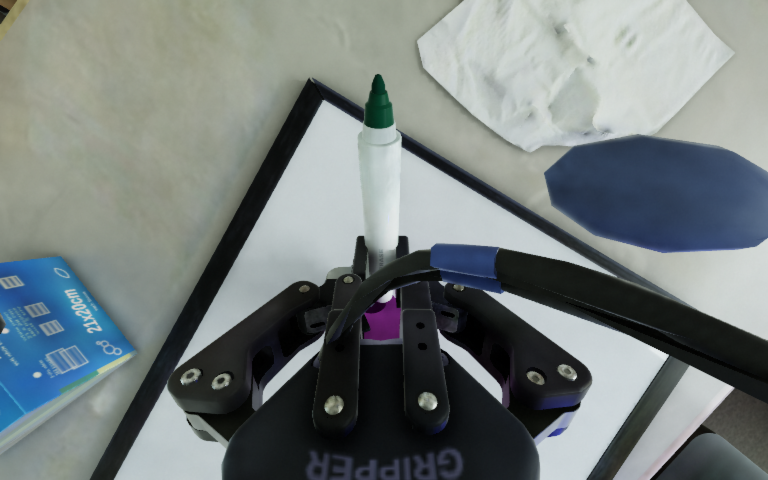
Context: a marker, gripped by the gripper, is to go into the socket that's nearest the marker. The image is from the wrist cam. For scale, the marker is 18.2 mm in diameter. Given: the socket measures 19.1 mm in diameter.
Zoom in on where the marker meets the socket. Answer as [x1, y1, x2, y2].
[320, 210, 470, 360]
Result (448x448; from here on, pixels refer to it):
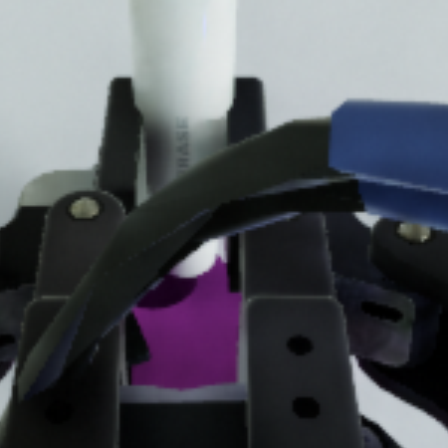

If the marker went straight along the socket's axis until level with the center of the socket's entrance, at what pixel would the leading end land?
x=186, y=264

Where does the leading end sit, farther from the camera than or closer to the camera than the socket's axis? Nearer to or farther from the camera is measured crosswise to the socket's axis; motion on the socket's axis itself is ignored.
farther

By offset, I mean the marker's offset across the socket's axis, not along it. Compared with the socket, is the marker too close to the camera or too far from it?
Too far

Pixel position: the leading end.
x=186, y=253

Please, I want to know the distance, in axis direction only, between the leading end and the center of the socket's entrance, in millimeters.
3.2 mm

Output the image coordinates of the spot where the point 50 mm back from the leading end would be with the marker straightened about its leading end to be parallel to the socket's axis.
x=184, y=54

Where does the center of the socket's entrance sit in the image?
x=153, y=278

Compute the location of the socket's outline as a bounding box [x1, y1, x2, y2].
[110, 249, 196, 309]

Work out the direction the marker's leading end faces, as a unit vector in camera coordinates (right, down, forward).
[0.01, 0.69, 0.72]

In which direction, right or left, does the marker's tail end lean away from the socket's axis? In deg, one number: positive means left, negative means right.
+0.7

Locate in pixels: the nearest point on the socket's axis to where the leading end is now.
x=153, y=267

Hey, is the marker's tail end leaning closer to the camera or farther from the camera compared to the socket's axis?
closer

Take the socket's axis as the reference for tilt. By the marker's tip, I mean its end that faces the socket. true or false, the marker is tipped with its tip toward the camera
false

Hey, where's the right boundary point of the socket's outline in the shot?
x=197, y=277
